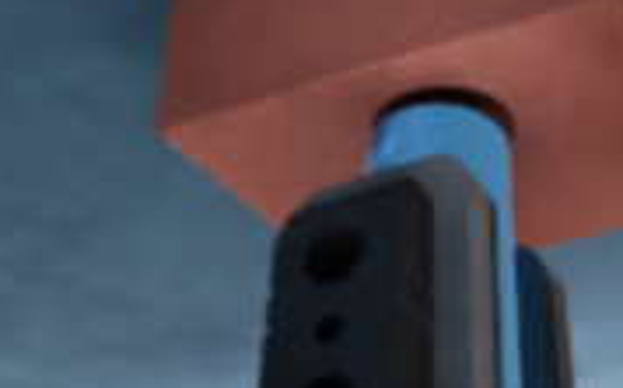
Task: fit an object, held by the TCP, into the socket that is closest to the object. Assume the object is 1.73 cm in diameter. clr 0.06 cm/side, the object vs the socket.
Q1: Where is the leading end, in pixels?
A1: [438, 147]
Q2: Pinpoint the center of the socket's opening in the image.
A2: [443, 130]
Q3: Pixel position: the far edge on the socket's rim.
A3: [444, 169]
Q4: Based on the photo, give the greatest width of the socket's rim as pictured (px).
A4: 146
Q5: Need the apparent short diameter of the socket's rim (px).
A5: 82
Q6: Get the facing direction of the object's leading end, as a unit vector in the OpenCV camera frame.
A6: [-0.07, -0.80, 0.60]
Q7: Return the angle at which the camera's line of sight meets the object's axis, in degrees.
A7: 51.3
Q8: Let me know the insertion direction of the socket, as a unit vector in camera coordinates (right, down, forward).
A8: [-0.09, -0.85, 0.52]
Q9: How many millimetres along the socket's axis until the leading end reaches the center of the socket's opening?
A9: 4 mm
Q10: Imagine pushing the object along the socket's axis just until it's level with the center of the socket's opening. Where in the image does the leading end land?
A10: [437, 123]
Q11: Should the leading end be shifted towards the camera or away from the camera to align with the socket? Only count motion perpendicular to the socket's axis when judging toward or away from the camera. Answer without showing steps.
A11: Away
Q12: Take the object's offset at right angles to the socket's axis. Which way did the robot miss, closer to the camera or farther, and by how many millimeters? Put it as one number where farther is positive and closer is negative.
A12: -1 mm
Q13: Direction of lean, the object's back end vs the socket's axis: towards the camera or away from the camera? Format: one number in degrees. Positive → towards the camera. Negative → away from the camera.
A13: +5.1
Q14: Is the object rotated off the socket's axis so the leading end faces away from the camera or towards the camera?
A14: Away
